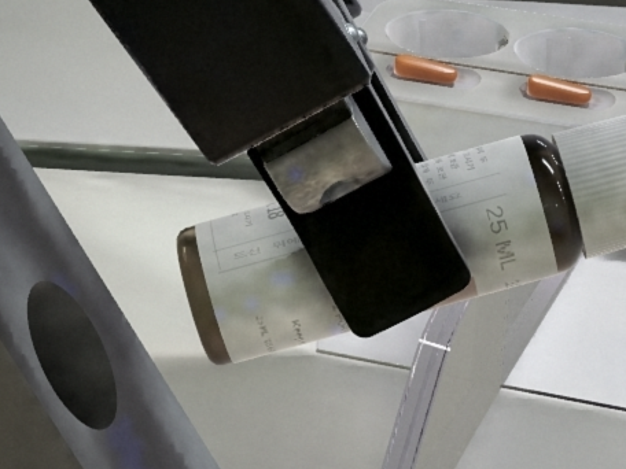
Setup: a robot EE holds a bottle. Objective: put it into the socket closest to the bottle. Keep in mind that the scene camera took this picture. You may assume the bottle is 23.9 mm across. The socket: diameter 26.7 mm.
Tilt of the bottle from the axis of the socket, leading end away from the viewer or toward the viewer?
Toward

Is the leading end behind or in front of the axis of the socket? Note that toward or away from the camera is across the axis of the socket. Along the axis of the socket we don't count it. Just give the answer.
Behind

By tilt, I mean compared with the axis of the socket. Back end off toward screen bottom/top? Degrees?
Toward screen bottom, 9°

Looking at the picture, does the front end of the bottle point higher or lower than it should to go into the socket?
higher
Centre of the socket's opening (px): (72, 355)
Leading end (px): (193, 299)
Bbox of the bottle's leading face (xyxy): [173, 232, 212, 367]
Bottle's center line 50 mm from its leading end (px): (485, 219)
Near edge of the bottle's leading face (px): (188, 305)
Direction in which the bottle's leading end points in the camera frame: [-0.96, 0.27, 0.02]
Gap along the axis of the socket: 21.0 mm
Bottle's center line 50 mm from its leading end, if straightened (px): (459, 178)
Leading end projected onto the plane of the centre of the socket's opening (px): (86, 348)
